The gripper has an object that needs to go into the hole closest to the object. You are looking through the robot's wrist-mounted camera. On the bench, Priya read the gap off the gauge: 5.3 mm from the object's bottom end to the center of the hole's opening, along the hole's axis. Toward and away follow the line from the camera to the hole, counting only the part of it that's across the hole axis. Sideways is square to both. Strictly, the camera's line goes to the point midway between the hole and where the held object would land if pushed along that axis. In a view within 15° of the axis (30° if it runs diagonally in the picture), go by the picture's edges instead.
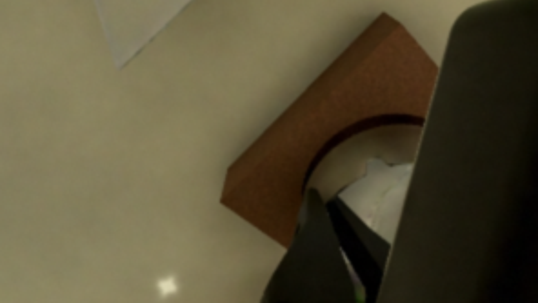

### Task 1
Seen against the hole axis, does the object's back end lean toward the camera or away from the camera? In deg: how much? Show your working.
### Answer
If it were straight, the object would be seen about 35° from end-on
It's seen about 40° from end-on
Its back end leans 40 - 35 = 5° away from the camera, so its leading end points toward the camera
Answer: 5° away
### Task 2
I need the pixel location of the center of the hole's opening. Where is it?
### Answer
(387, 194)
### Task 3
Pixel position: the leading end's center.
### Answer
(388, 199)
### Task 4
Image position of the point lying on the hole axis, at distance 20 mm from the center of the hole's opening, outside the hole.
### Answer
(396, 217)
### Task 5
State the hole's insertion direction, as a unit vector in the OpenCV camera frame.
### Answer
[-0.13, -0.47, 0.87]
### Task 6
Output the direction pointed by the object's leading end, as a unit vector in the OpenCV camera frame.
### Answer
[-0.14, -0.55, 0.83]
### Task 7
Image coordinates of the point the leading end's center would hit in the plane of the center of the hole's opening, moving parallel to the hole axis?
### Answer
(385, 193)
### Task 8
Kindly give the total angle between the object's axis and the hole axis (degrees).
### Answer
5
